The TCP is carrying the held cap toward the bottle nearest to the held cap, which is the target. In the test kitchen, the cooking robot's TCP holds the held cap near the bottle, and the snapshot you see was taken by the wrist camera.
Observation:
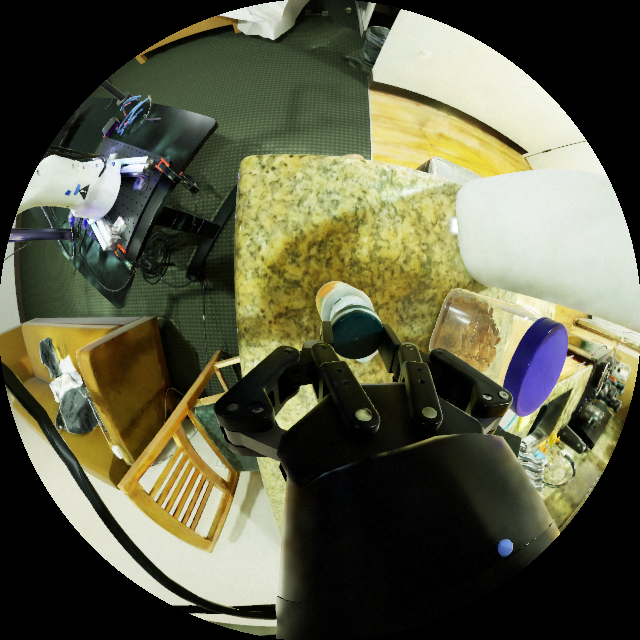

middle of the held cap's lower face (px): [354, 328]
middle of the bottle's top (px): [354, 321]
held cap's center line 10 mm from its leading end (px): [356, 335]
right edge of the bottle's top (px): [376, 321]
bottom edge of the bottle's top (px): [353, 343]
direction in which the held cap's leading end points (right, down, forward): [0.01, -0.50, 0.87]
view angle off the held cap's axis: 33 degrees
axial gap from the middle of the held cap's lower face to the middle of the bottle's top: 15.8 mm
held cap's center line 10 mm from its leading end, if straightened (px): [357, 332]
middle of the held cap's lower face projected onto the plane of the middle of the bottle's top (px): [350, 322]

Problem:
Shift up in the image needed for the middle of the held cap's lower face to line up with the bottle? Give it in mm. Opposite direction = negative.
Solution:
0.9

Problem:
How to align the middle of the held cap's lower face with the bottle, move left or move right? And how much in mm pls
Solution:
right, 3.6 mm

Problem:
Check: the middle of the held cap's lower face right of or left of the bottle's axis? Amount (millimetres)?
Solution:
left, 3.6 mm

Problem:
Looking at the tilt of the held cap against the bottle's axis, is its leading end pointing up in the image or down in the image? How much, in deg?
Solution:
up, 15 degrees

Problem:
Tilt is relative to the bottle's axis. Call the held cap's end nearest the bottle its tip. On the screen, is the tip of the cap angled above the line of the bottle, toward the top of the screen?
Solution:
Yes

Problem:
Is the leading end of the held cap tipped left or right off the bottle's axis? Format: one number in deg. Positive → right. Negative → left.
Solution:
5

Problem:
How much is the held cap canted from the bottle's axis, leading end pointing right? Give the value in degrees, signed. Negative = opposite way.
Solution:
5
